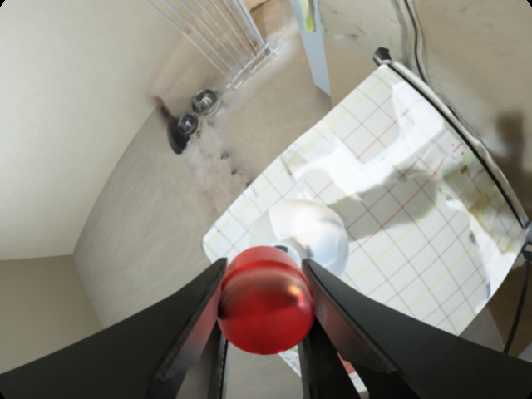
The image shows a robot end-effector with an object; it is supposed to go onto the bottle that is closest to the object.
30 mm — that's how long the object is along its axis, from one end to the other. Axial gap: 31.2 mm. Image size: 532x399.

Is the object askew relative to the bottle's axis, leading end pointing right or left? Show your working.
Leading end at (263, 281)
30 mm back along its center line: (267, 321)
If it were straight, that would be at (222, 311)
The difference has a component of 41.6 px right
At about 3.67 px/mm, that's 41.6 / 3.67 = 11.3 mm
Its tail end leans asin(11.3 / 30) = 22° that way, so its leading end points left
=> left
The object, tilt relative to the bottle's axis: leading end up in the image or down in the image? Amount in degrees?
up, 3°
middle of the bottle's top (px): (279, 263)
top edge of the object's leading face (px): (263, 244)
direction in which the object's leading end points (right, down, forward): [-0.04, 0.01, 1.00]
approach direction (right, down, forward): [0.34, 0.05, 0.94]
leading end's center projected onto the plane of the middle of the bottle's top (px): (285, 263)
